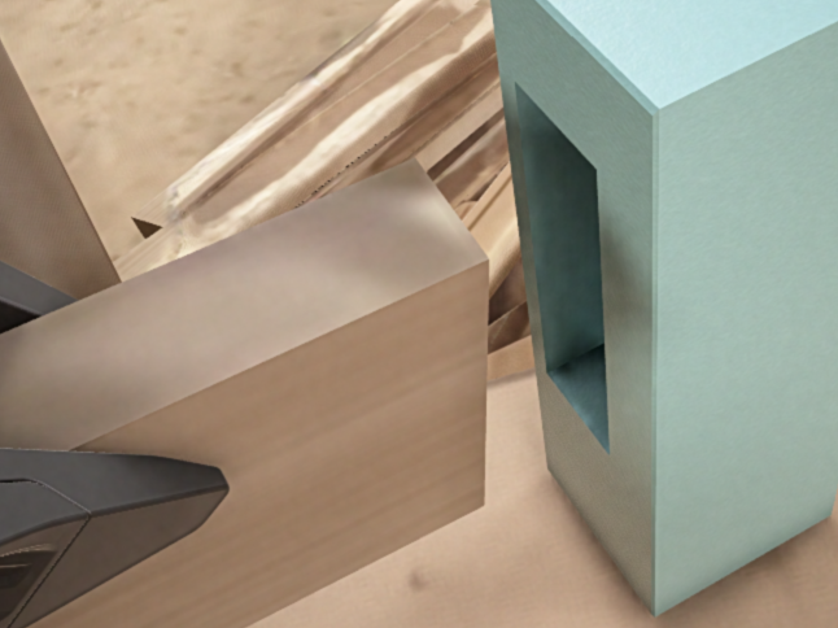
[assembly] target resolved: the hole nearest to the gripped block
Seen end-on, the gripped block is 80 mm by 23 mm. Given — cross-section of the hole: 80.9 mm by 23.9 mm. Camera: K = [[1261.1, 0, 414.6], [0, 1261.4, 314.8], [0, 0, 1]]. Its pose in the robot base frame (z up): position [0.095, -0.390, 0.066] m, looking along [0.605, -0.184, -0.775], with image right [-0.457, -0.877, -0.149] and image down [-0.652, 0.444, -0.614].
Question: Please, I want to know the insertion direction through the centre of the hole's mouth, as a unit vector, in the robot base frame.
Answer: [0.00, -1.00, 0.00]
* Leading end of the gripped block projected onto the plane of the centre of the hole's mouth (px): (564, 295)
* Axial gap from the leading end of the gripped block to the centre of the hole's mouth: 22.8 mm
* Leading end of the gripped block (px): (453, 352)
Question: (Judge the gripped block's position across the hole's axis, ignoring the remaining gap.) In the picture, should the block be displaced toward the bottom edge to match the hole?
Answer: No
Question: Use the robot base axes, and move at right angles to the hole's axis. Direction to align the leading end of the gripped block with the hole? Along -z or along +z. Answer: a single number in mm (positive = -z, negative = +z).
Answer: -3.3
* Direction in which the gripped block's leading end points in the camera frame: [0.88, -0.41, 0.25]
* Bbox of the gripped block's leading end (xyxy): [415, 157, 489, 505]
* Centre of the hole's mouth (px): (567, 288)
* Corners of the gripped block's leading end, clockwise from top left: (415, 157), (489, 258), (484, 505), (428, 418)
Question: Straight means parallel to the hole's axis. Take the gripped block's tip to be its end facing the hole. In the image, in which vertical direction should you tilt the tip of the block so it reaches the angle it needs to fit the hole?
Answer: Up
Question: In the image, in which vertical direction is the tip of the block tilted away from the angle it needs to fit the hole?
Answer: Down
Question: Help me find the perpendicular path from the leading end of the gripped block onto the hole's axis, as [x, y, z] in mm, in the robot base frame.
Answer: [-1.4, 0.0, 3.3]
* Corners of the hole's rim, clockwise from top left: (514, 80), (596, 169), (609, 456), (546, 373)
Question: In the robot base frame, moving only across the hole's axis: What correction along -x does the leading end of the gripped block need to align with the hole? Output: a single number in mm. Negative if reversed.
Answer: 1.4
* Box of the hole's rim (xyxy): [514, 80, 609, 456]
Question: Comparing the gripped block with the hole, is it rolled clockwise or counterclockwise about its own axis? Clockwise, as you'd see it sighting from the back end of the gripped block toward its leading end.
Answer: Clockwise
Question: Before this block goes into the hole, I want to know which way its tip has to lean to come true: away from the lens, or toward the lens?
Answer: Toward the lens
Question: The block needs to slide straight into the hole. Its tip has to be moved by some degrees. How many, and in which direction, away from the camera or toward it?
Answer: 4 degrees, toward the camera.
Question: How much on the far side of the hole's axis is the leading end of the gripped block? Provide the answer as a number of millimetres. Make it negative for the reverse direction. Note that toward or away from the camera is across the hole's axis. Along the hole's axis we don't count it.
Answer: 3.5
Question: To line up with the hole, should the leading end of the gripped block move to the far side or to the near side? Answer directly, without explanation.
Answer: Near side
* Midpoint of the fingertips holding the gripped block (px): (171, 428)
